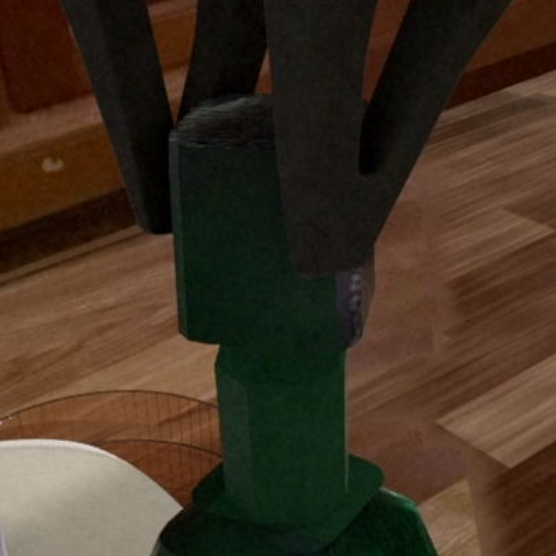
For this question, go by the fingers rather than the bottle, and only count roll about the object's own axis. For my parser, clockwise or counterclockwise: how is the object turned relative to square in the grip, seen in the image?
counterclockwise
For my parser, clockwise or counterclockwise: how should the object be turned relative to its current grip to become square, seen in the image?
clockwise
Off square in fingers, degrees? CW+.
-27°
